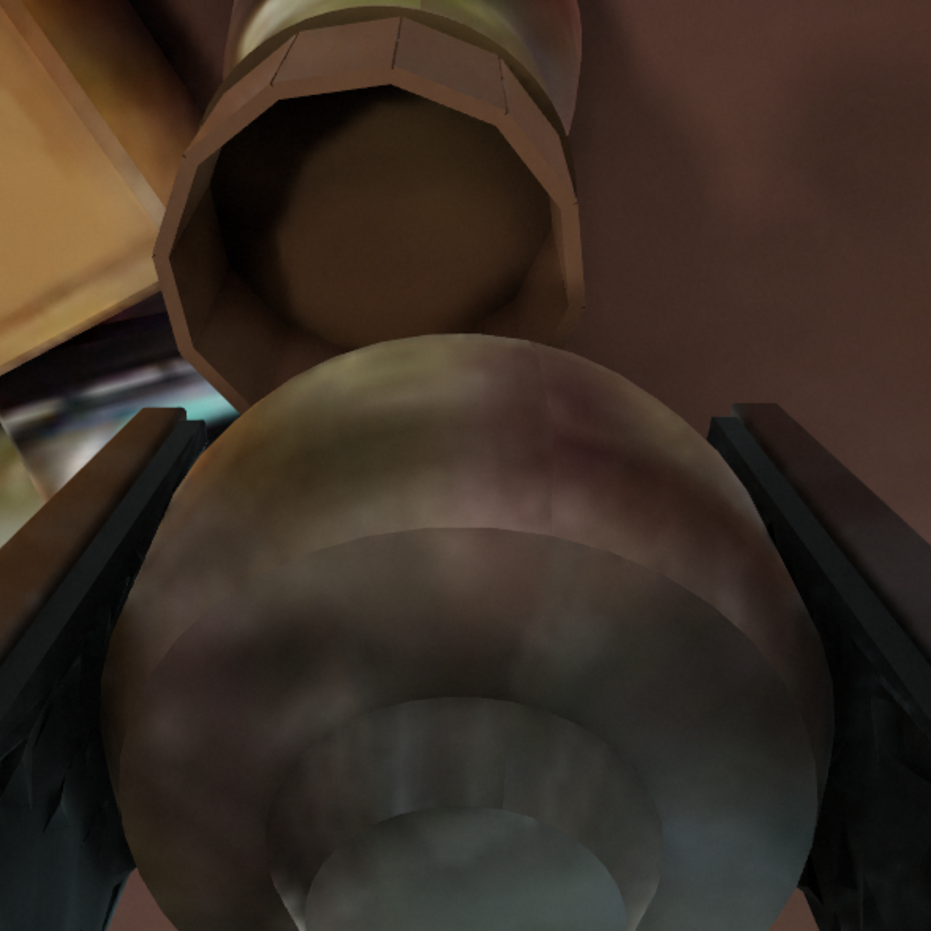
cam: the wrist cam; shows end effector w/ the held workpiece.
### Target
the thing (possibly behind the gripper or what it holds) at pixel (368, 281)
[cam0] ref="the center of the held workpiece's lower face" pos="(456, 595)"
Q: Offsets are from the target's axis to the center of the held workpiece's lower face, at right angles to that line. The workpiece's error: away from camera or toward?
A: Away from the camera.
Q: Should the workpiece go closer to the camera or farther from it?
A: Closer
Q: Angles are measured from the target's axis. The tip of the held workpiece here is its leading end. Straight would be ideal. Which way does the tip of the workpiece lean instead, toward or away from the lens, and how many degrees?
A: Away from the lens, 6°
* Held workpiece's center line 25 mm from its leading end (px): (463, 906)
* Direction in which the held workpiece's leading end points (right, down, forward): [0.05, -0.38, 0.92]
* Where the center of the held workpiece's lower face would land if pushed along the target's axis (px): (455, 416)
